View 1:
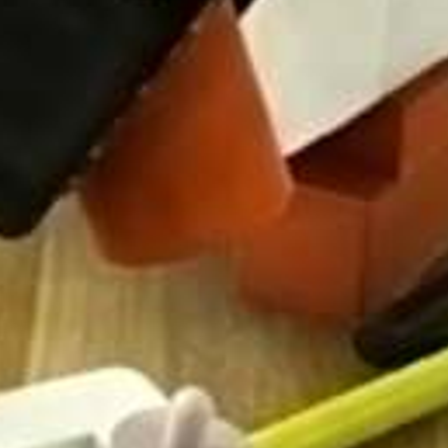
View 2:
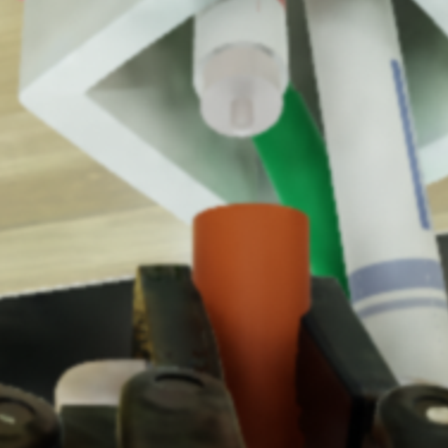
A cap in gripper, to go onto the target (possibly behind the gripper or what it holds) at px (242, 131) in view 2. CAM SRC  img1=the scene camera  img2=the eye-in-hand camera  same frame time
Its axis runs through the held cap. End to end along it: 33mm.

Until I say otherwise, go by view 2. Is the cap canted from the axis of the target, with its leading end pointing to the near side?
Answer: Yes

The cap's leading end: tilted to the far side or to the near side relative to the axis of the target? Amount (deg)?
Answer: 21° to the near side

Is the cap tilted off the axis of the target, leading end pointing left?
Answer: No
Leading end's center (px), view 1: (195, 219)
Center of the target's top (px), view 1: (191, 392)
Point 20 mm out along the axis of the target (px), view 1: (201, 169)
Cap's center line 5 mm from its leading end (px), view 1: (174, 161)
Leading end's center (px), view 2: (250, 219)
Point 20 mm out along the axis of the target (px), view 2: (249, 243)
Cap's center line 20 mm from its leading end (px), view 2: (251, 363)
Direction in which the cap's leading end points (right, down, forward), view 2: [0.04, -0.97, 0.26]
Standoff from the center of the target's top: 15.8 mm
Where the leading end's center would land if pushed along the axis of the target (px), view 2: (244, 132)
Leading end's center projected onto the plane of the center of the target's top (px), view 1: (188, 394)
